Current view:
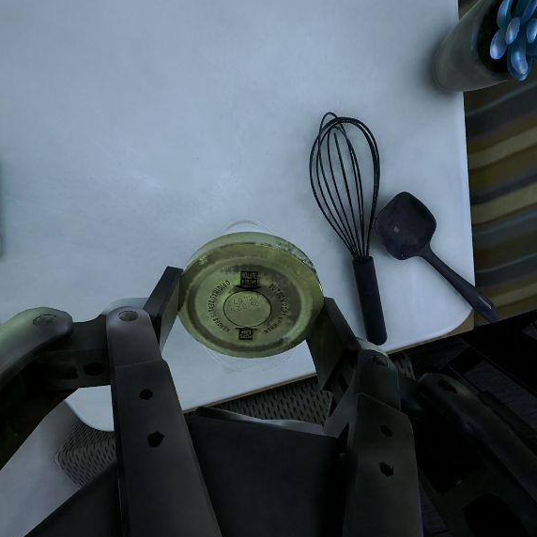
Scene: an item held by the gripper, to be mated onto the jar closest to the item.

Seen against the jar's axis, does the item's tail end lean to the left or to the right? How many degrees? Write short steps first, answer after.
Leading end at (248, 296)
10 mm back along its center line: (247, 309)
If it were straight, that would be at (248, 305)
The difference has a component of 0.9 px to the left
At about 2.26 px/mm, that's 0.9 / 2.26 = 0.4 mm
Its tail end leans asin(0.4 / 10) = 2° that way, so its leading end points to the right
Answer: left, 2°

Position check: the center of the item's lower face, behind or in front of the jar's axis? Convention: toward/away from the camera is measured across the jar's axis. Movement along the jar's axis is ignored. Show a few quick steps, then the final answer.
Leading end at (248, 296), jar at (249, 331)
Gap along the axis ≈ 14.2 mm
Pushed straight on, it lands at (248, 285)
Its miss has a component of 45.4 px toward the viewer
Scale that way ≈ 1.64 px/mm
Offset = 45.4 / 1.64 = 27.7 mm
Answer: in front

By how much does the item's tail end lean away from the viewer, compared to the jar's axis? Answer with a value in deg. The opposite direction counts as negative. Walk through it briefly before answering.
Leading end at (248, 296)
10 mm back along its center line: (247, 309)
If it were straight, that would be at (248, 305)
The difference has a component of 4.8 px away from the viewer
At about 2.04 px/mm, that's 4.8 / 2.04 = 2.4 mm
Its tail end leans asin(2.4 / 10) = 14° that way, so its leading end points toward the viewer
Answer: +14
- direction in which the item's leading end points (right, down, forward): [0.06, -0.60, 0.80]
